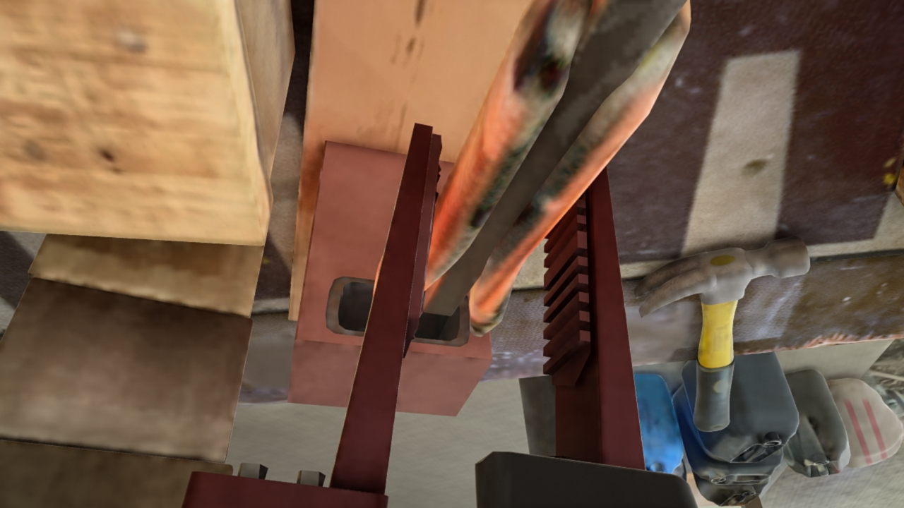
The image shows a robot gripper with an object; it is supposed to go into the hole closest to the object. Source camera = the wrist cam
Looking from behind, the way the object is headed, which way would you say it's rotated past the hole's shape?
Clockwise.
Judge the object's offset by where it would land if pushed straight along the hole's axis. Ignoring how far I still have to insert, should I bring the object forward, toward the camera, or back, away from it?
I should bring it back.
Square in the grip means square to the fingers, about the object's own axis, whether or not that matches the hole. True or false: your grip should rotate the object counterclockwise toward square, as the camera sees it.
False
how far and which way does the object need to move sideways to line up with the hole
8.8 mm left
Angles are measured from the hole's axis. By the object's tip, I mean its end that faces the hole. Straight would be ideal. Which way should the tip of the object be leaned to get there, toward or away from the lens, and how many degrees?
Toward the lens, 14.3°
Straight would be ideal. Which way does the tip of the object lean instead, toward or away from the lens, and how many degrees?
Away from the lens, 14.3°
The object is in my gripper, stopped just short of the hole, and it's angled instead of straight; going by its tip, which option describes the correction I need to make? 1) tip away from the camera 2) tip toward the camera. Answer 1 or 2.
2
